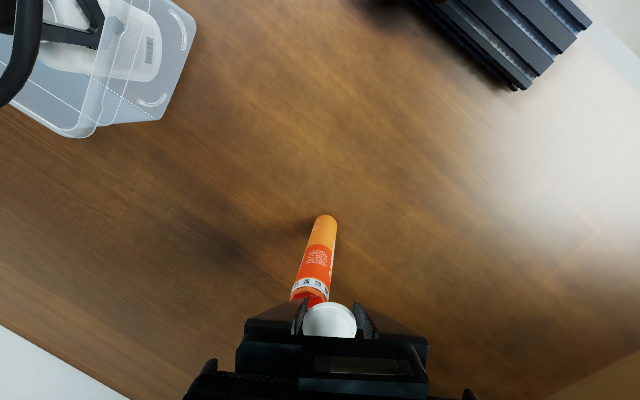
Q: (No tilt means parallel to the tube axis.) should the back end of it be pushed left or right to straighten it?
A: left
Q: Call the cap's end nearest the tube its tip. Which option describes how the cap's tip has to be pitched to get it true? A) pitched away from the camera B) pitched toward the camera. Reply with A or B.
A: B
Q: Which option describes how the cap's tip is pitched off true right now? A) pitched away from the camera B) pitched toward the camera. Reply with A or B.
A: A
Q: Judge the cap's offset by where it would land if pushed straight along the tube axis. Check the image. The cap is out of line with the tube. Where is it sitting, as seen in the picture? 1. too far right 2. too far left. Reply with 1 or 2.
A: 1
